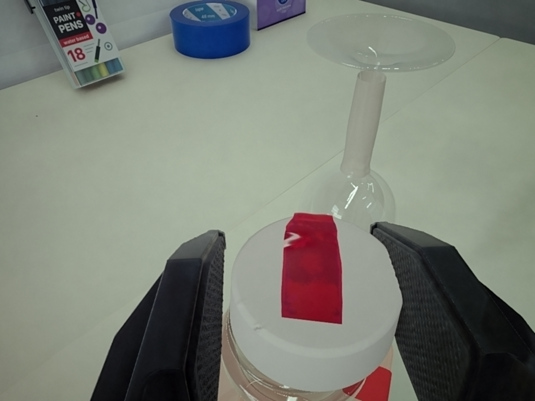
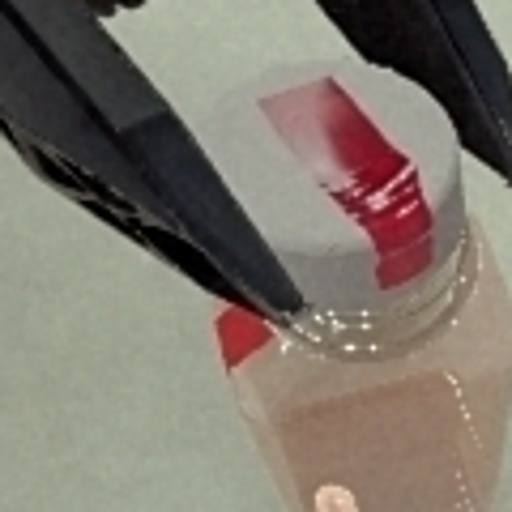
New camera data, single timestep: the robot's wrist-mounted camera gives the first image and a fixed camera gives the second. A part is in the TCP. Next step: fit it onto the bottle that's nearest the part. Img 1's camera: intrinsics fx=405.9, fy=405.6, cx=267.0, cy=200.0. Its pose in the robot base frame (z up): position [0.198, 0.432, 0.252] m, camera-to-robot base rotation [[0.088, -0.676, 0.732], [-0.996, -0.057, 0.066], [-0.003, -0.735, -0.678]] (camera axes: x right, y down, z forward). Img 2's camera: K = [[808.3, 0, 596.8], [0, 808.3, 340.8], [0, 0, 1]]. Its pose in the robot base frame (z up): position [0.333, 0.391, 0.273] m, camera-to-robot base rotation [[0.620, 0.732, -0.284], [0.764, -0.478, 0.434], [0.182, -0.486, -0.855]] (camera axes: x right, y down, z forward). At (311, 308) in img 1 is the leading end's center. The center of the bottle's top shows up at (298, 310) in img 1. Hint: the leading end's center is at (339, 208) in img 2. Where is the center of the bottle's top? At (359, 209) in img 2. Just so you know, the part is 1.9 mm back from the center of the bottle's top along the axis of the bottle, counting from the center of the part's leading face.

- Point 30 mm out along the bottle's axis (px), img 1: (305, 227)
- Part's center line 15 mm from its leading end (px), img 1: (316, 271)
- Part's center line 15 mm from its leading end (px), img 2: (329, 142)
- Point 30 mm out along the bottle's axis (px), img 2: (343, 69)
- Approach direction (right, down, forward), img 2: [-0.18, 0.49, 0.85]
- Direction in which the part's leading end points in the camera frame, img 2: [-0.17, 0.50, 0.85]
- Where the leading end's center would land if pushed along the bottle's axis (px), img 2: (340, 215)
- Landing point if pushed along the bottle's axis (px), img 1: (311, 312)
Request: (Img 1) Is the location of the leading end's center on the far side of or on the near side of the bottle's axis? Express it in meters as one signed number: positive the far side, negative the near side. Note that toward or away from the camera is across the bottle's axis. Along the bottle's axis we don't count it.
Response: -0.0002
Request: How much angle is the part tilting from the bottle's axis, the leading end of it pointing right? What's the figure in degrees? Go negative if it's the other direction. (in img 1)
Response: 0
